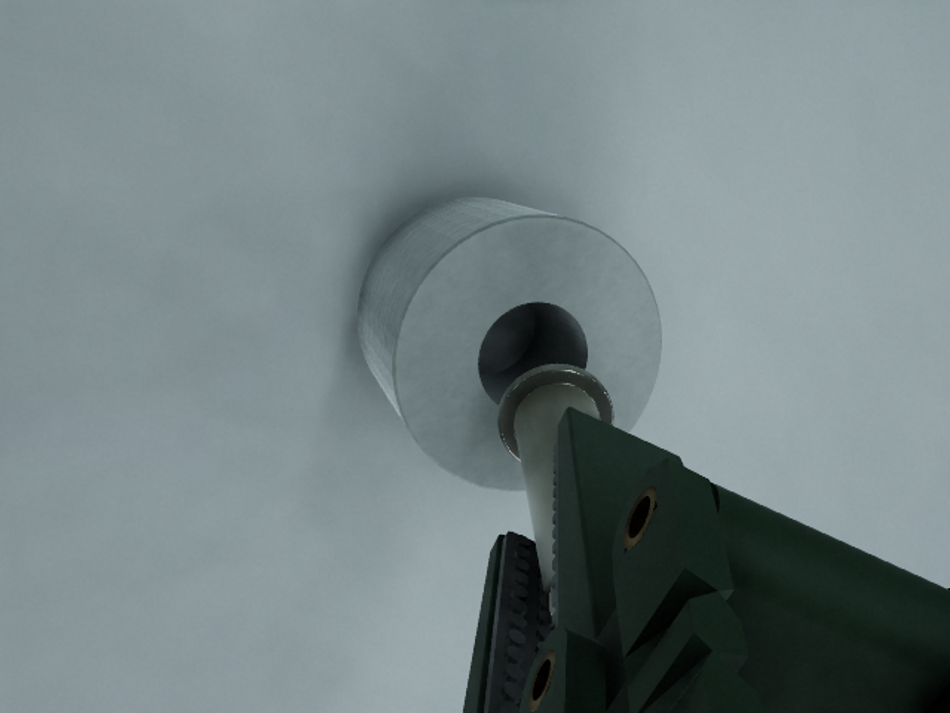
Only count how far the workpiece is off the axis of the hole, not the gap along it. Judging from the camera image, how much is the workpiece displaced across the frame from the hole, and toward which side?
1.0 mm toward the left
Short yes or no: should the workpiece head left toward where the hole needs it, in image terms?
No
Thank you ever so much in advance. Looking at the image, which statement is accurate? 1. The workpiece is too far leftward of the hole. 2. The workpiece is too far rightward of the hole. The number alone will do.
1
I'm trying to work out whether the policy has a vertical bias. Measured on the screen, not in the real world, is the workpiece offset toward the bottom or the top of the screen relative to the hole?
Bottom
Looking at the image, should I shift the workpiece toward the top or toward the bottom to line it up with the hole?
Shift it toward the top of the image.
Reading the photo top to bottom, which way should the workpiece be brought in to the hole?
Toward the top
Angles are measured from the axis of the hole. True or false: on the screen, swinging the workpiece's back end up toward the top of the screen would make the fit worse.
False
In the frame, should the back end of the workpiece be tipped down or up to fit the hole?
up
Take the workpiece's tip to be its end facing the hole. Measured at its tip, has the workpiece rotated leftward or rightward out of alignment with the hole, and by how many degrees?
Rightward, 14°
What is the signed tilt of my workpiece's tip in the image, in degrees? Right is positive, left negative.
14°
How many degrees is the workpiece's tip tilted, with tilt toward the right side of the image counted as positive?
14°
